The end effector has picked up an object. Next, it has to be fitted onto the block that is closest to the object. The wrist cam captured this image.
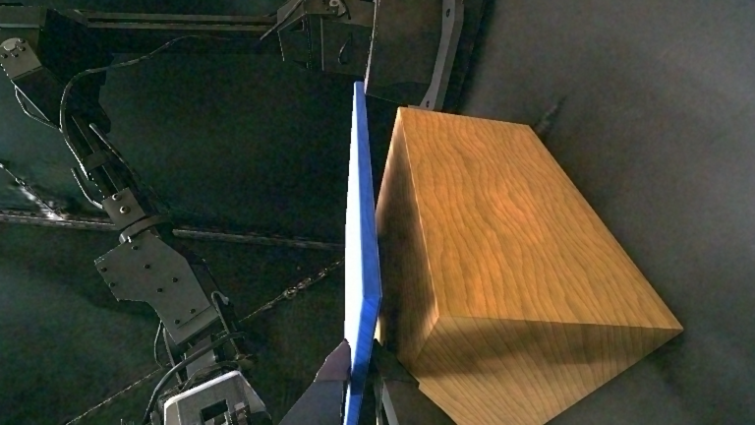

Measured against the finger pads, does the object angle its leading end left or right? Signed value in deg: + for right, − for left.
89
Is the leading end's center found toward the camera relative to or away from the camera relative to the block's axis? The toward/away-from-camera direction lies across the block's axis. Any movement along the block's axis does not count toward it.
Toward
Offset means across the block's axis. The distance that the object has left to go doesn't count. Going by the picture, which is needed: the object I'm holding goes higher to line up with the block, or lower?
lower
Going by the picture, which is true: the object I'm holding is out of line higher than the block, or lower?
higher
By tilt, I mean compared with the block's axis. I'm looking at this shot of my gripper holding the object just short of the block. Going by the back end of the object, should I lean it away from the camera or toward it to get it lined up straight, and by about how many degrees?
Toward the camera, 2°
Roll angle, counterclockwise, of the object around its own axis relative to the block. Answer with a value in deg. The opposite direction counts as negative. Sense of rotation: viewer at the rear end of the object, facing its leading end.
1
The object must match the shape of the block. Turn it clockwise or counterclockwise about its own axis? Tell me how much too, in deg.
Clockwise, 1 deg
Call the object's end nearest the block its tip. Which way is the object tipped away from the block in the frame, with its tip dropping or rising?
rising
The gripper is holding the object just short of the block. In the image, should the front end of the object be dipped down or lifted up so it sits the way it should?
down
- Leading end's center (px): (359, 242)
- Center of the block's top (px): (388, 254)
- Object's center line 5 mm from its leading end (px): (351, 242)
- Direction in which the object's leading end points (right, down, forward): [0.99, 0.04, 0.12]
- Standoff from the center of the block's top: 21.0 mm
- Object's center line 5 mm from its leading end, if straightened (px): (351, 241)
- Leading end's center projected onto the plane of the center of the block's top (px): (394, 245)
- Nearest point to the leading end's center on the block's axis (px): (356, 252)
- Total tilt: 4 deg
